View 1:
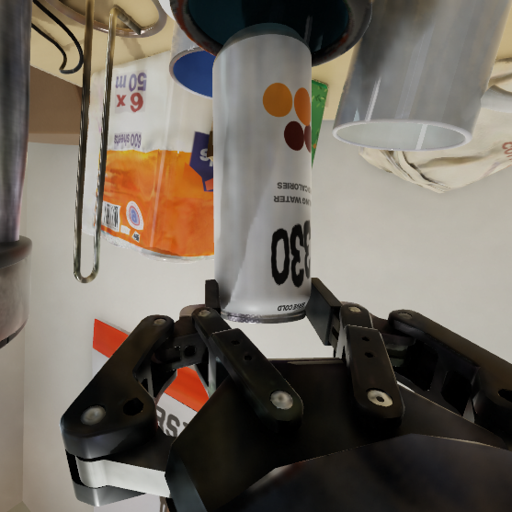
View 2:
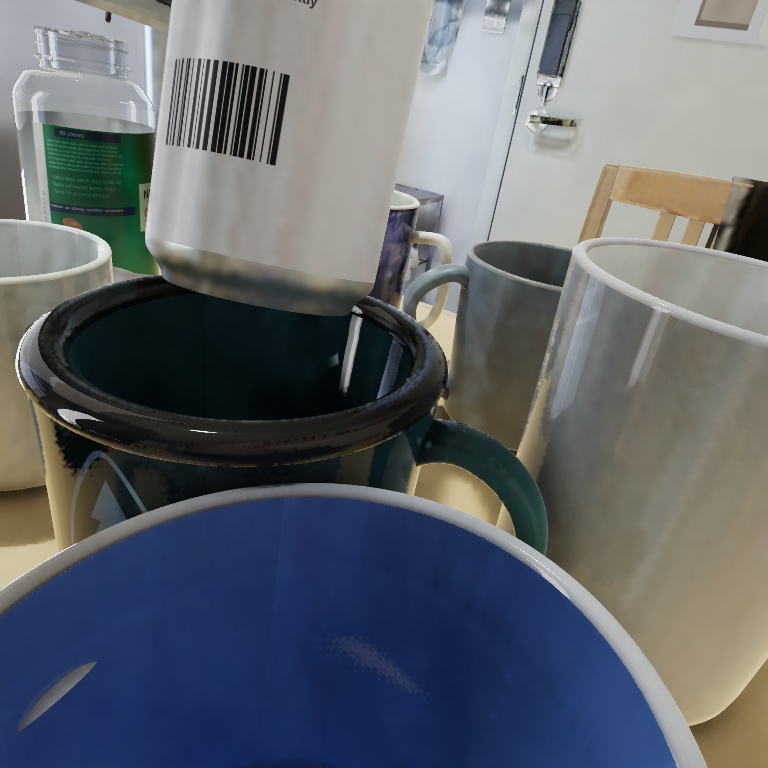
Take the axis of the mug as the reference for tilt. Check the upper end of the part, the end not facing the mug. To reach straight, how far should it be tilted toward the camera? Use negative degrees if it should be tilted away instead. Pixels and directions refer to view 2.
14°
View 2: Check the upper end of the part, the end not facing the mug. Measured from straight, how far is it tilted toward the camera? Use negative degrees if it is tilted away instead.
-14°
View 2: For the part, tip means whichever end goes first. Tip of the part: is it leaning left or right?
Left.
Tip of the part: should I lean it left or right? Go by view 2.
Right.
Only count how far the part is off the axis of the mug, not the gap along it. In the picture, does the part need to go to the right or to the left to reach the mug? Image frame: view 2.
It needs to go to the left.
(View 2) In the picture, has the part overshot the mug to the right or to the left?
It has overshot to the right.
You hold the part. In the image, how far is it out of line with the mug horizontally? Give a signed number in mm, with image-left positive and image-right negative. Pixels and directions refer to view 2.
-1.8 mm
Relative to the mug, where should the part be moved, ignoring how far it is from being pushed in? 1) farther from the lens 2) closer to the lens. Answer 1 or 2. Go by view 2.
1
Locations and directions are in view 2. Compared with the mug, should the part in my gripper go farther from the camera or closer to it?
It should go farther from the camera.
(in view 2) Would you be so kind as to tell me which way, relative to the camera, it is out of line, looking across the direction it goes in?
Toward the camera
